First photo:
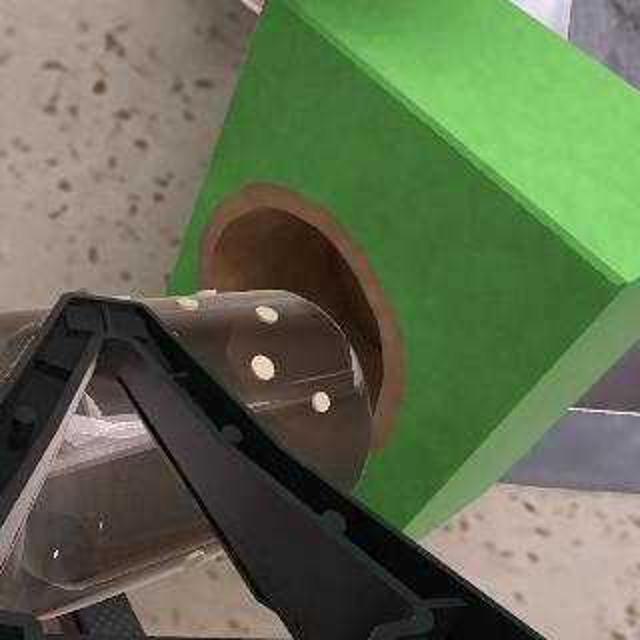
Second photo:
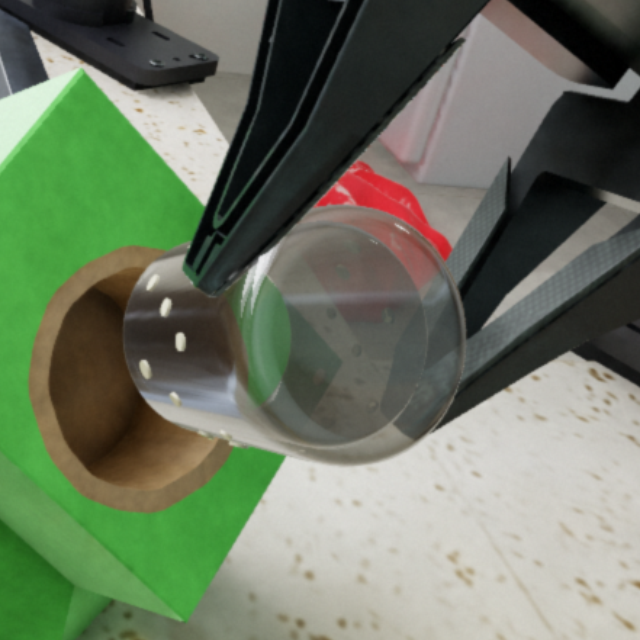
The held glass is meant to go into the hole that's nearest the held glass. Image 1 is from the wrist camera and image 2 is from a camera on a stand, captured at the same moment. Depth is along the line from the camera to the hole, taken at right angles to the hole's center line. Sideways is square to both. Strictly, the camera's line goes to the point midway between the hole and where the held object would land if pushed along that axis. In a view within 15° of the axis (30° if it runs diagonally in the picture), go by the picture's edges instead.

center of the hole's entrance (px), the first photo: (287, 325)
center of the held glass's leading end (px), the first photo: (290, 401)
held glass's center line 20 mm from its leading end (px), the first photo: (206, 419)
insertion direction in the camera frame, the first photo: [0.81, -0.27, 0.53]
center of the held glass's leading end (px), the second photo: (209, 335)
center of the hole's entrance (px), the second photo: (145, 377)
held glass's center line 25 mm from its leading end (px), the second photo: (261, 334)
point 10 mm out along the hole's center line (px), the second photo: (171, 378)
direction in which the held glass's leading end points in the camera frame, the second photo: [-0.32, 0.08, 0.94]
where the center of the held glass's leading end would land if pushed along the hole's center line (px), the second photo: (181, 335)
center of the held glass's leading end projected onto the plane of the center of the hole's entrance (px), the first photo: (328, 381)
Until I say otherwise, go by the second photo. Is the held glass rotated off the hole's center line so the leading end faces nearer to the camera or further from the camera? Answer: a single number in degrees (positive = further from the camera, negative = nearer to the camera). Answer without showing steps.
+13
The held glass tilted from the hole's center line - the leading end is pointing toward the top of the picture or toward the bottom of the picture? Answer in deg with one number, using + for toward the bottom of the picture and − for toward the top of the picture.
-1
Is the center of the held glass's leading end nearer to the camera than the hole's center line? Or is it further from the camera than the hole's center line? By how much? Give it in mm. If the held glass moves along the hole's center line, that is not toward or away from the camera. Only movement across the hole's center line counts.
further, 10 mm
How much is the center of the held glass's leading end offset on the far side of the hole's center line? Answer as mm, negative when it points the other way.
+10
